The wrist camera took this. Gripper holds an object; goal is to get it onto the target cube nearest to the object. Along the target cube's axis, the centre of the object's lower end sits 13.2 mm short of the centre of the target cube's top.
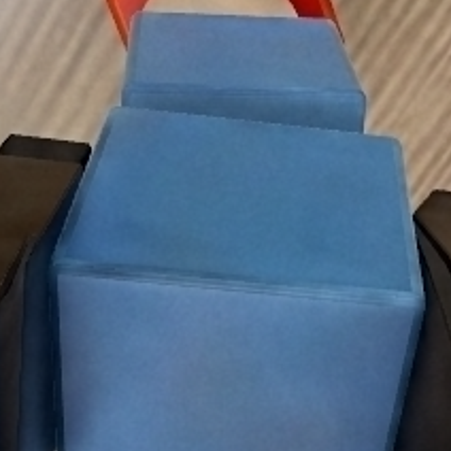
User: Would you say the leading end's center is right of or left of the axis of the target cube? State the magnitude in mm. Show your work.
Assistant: Leading end at (245, 243), target cube at (241, 204)
Gap along the axis ≈ 13.2 mm
Pushed straight on, it lands at (239, 190)
Its miss has a component of 1.4 px left
Scale that way ≈ 8.31 px/mm
Offset = 1.4 / 8.31 = 0.2 mm
Answer: left, 0.2 mm

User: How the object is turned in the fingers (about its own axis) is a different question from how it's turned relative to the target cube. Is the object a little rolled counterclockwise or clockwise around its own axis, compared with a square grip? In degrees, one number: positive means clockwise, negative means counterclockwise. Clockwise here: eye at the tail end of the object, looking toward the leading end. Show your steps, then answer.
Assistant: Across its leading end, its midline runs from (106, 229) to (380, 257)
Square in the fingers, that would run from (106, 227) to (379, 260)
So it's rolled about 1° counterclockwise
Answer: -1

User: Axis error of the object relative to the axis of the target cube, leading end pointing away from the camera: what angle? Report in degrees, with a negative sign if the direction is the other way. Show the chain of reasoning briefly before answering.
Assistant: Leading end at (245, 243)
20 mm back along its center line: (233, 359)
If it were straight, that would be at (256, 348)
The difference has a component of 9.7 px farther from the camera
At about 8.82 px/mm, that's 9.7 / 8.82 = 1.1 mm
Its tail end leans asin(1.1 / 20) = 3° that way, so its leading end points closer to the camera
Answer: -3

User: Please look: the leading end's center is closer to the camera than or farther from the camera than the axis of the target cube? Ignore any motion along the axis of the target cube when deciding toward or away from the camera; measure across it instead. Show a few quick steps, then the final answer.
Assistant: Leading end at (245, 243), target cube at (241, 204)
Gap along the axis ≈ 13.2 mm
Pushed straight on, it lands at (239, 190)
Its miss has a component of 13.6 px closer to the camera
Scale that way ≈ 7.46 px/mm
Offset = 13.6 / 7.46 = 1.8 mm
Answer: closer

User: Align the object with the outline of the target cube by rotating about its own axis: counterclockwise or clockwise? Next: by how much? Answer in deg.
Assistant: counterclockwise, 3 degrees

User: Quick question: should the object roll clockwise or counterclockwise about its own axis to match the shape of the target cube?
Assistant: counterclockwise

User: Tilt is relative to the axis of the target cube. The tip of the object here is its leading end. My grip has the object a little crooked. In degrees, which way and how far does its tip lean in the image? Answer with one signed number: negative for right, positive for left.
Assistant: -7°
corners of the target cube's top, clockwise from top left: (117, 83), (370, 91), (348, 307), (124, 307)
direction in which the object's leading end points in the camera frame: [-0.01, -0.57, 0.82]
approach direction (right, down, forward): [-0.12, -0.52, 0.85]
